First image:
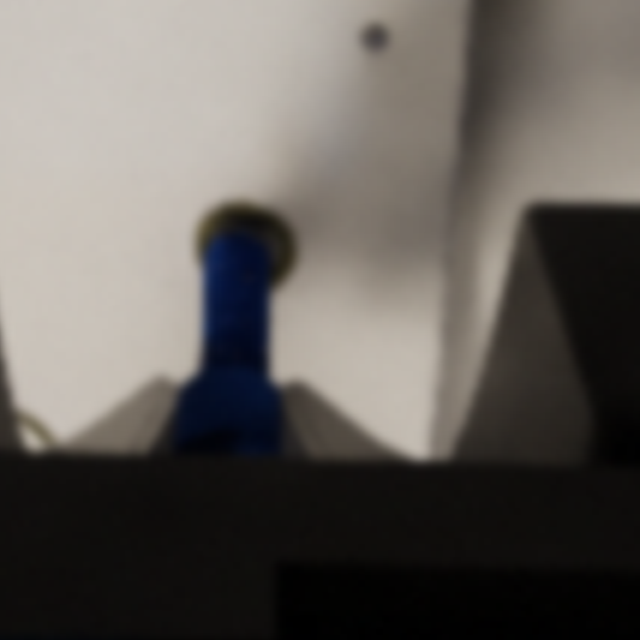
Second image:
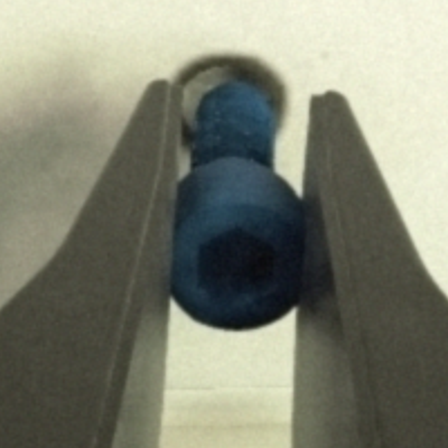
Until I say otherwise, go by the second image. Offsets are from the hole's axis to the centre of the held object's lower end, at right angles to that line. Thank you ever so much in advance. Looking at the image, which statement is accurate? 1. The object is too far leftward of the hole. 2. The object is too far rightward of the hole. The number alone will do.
2
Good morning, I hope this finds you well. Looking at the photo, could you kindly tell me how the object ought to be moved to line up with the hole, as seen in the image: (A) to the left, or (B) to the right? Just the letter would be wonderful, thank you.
A
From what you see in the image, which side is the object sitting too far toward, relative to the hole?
The right
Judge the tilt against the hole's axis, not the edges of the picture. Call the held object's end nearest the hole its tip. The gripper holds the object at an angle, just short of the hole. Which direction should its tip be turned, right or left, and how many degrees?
Left, 4 degrees
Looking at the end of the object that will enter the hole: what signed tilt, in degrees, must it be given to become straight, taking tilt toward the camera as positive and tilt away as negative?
11°
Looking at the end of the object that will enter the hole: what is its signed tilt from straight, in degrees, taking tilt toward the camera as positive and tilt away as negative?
-11°
